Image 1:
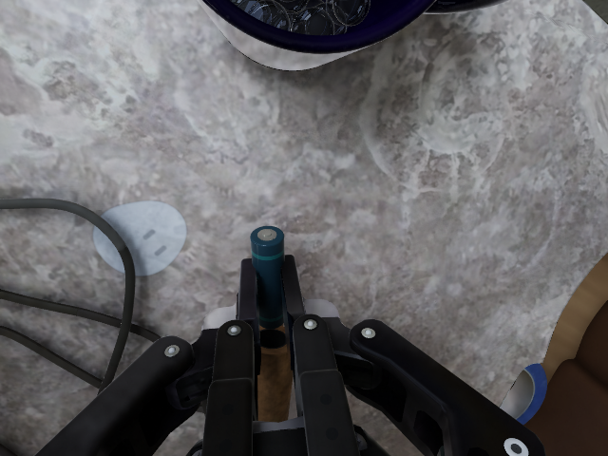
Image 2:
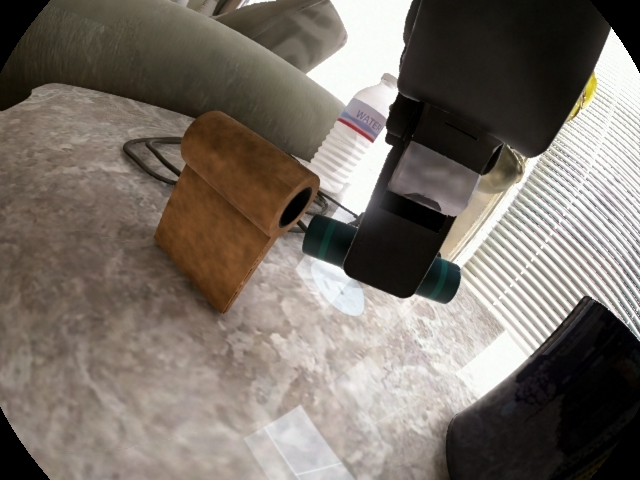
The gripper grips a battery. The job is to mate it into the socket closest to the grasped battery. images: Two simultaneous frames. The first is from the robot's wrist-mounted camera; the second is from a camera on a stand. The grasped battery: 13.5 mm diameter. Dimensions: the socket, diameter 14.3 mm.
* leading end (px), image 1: (271, 318)
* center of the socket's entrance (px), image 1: (271, 338)
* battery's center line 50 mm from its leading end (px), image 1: (266, 233)
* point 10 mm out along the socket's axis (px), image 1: (272, 319)
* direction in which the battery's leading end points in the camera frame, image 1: [-0.02, 0.81, 0.58]
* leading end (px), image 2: (308, 232)
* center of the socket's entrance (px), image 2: (295, 207)
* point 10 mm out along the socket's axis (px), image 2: (320, 227)
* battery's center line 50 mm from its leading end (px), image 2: (453, 285)
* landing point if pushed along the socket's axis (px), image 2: (290, 218)
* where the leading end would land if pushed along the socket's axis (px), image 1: (269, 333)
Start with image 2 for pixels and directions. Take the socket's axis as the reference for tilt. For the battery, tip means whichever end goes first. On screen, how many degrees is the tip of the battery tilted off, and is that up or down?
18.5°, down
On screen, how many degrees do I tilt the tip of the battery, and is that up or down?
18.5°, up
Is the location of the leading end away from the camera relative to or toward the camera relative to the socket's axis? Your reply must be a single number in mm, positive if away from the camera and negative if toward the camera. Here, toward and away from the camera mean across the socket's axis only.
1.8
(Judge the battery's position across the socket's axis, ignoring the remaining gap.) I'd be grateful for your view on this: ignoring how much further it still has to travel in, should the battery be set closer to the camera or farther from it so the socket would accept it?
closer
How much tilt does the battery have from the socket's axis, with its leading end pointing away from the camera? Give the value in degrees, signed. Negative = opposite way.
-0.5
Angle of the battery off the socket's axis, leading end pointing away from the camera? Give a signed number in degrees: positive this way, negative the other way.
-0.5
